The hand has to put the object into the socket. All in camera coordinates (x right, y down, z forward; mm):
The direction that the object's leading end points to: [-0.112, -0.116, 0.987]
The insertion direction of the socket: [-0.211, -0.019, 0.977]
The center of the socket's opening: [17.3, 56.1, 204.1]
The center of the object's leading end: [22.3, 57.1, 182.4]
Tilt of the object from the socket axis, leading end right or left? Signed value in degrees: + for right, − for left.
6
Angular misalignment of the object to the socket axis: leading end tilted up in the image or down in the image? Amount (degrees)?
6° up
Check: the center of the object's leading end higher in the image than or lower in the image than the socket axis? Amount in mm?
0.6 mm lower
